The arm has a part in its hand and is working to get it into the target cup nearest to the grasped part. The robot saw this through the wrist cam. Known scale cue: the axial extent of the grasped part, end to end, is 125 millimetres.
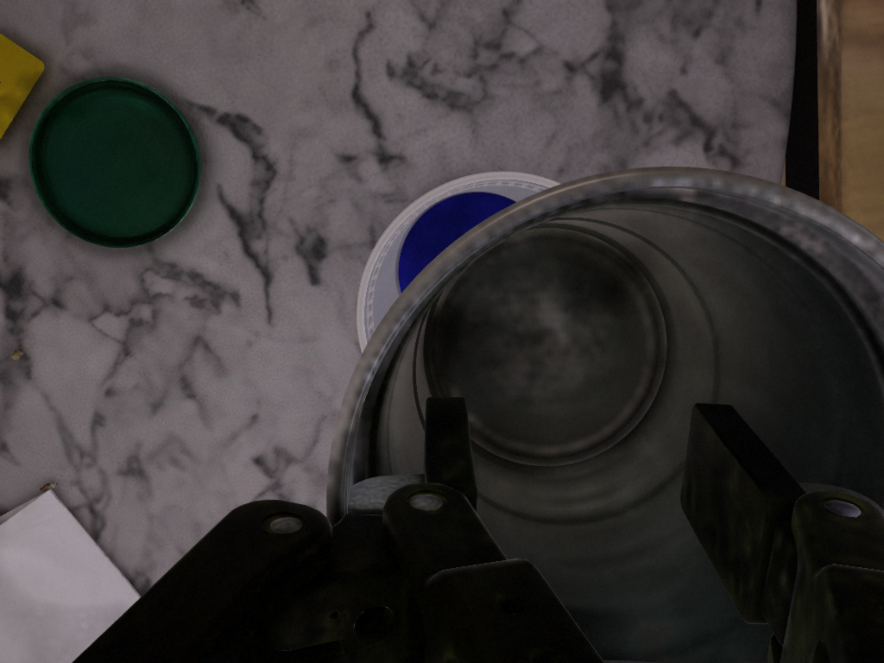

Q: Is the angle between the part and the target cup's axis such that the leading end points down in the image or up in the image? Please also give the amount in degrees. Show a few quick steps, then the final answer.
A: Leading end at [547, 346]
50 mm back along its center line: [579, 392]
If it were straight, that would be at [582, 397]
The difference has a component of 5.0 px up in the image
At about 4.4 px/mm, that's 5.0 / 4.4 = 1.1 mm
Its tail end leans asin(1.1 / 50) = 1° that way, so its leading end points down in the image
Answer: 1° down
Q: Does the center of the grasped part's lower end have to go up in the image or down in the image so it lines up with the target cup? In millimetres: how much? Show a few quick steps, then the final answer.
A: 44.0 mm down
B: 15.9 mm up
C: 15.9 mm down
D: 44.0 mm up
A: Leading end at [547, 346], target cup at [501, 318]
Gap along the axis ≈ 121.4 mm
Pushed straight in, it lands at [500, 279]
Its miss has a component of 39.3 px up in the image
Scale that way ≈ 2.47 px/mm
Offset = 39.3 / 2.47 = 15.9 mm
Answer: C
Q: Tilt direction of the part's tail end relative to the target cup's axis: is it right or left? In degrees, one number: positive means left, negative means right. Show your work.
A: Leading end at [547, 346]
50 mm back along its center line: [579, 392]
If it were straight, that would be at [582, 397]
The difference has a component of 3.2 px left
At about 4.53 px/mm, that's 3.2 / 4.53 = 0.7 mm
Its tail end leans asin(0.7 / 50) = 1° that way, so its leading end points right
Answer: 1
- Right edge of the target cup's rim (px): [638, 317]
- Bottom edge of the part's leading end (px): [544, 462]
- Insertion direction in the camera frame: [-0.04, -0.21, 0.98]
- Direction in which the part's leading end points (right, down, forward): [-0.03, -0.18, 0.98]
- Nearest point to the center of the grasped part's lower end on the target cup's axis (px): [548, 403]
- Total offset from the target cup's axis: 16.0 mm
